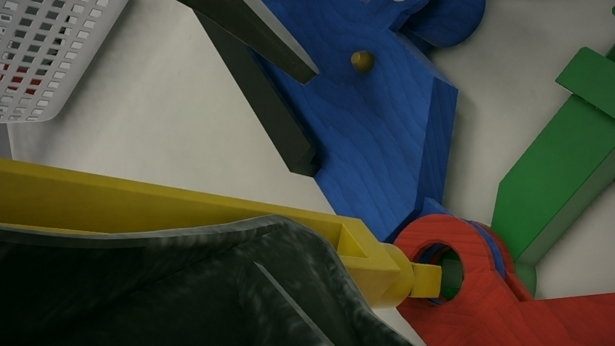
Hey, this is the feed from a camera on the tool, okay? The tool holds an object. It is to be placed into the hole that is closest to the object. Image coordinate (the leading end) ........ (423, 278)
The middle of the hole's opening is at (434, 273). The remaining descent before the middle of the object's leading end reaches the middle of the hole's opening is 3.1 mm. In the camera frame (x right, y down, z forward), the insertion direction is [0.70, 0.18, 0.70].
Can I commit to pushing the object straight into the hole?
No. Move the object 2.0 mm toward the top of the picture and 1.8 mm nearer to the camera. Then slide it straight in.
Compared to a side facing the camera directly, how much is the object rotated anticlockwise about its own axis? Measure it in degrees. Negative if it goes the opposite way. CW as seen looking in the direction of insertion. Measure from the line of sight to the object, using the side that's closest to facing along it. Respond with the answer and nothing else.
-5
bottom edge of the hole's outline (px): (432, 305)
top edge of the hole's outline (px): (436, 240)
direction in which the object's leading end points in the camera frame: [0.70, 0.16, 0.70]
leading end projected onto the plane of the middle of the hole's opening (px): (428, 279)
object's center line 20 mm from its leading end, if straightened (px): (382, 275)
